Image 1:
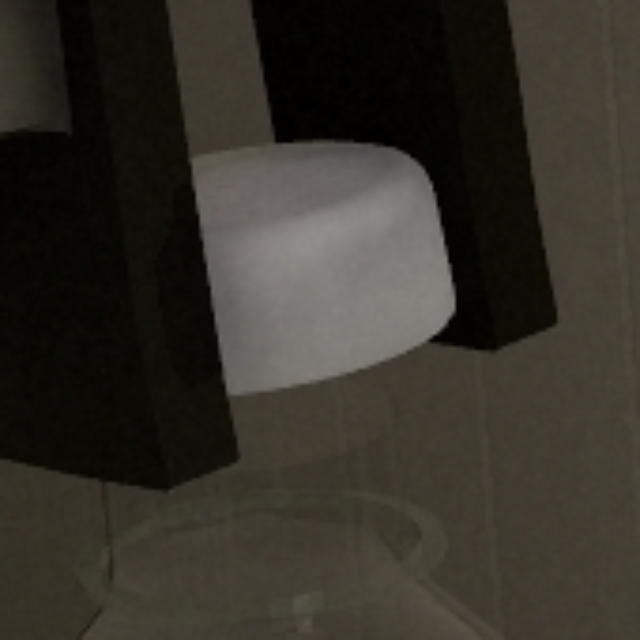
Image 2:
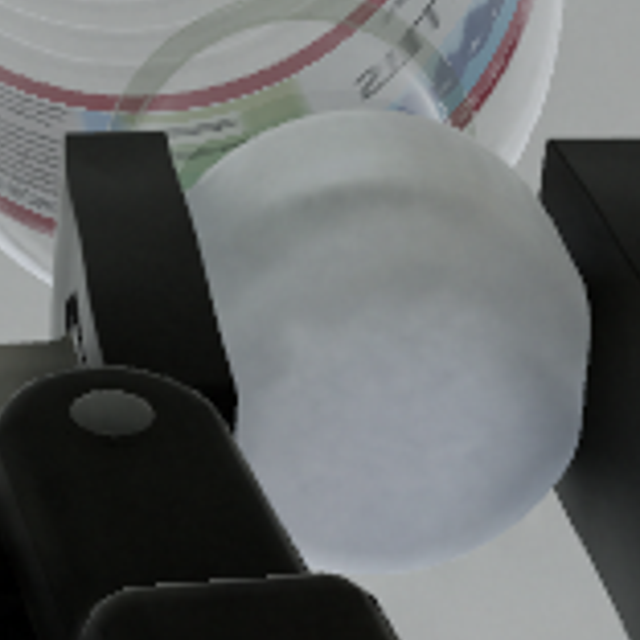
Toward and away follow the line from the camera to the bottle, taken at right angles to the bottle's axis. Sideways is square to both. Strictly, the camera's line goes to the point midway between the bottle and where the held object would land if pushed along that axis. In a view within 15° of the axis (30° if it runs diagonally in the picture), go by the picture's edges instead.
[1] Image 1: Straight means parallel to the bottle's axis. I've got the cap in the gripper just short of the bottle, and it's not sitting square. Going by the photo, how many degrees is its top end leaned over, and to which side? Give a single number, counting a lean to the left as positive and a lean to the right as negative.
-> 4°
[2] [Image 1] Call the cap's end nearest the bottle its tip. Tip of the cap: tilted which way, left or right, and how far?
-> 4° to the right
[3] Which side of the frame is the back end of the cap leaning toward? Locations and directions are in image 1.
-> Left
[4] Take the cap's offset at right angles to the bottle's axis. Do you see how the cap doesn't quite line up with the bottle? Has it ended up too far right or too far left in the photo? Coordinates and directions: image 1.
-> It's ended up too far right.
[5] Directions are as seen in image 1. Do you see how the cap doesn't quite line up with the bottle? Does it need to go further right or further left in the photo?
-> It needs to go further left.
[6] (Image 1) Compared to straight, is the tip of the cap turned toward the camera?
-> Yes
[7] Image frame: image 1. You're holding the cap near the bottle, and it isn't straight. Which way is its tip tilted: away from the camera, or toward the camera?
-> toward
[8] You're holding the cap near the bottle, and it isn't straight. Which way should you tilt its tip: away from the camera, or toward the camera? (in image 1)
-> away
